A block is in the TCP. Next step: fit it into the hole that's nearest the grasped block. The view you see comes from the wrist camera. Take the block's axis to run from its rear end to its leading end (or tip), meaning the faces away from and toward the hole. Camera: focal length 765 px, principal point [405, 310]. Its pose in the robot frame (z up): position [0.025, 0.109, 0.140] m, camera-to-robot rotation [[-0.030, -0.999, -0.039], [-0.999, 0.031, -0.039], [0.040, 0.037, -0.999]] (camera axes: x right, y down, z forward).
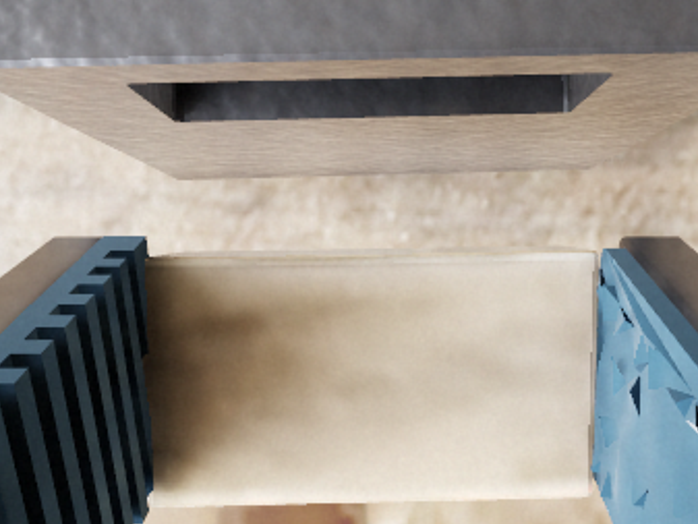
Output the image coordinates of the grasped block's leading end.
[370, 249]
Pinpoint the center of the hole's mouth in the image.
[373, 99]
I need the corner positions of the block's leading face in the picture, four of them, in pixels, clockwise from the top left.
[133, 258], [179, 251], [567, 242], [601, 248]
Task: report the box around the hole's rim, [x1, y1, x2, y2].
[124, 72, 615, 122]
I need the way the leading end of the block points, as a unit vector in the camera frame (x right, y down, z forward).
[-0.02, -0.99, -0.12]
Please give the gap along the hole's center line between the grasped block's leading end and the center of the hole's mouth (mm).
16.0
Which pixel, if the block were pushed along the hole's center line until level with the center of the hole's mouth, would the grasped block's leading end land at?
[365, 93]
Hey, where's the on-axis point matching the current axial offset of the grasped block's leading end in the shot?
[377, 250]
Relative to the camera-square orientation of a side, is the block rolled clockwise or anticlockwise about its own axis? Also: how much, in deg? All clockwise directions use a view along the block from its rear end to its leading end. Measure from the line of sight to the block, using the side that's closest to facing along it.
3° anticlockwise
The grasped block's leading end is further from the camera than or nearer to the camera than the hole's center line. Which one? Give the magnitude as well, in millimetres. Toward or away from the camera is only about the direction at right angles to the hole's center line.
3.0 mm nearer
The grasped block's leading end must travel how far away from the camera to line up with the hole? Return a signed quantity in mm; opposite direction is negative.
+3.0
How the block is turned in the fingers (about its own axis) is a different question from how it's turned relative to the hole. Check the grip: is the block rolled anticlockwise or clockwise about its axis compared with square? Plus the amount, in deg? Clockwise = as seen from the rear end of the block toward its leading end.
1° anticlockwise
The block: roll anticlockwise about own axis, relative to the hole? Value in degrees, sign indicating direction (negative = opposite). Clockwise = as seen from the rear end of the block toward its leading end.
+2
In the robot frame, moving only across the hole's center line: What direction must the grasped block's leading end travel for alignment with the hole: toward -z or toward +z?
-z
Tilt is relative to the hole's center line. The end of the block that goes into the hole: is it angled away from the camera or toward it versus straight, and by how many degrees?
Toward the camera, 5°
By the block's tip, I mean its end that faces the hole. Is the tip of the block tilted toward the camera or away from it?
toward
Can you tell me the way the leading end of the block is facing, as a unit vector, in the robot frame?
[1.00, -0.01, 0.08]
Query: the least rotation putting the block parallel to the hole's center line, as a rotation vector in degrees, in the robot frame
[0, 5, 0]
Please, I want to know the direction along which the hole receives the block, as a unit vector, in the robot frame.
[1.00, 0.00, 0.00]
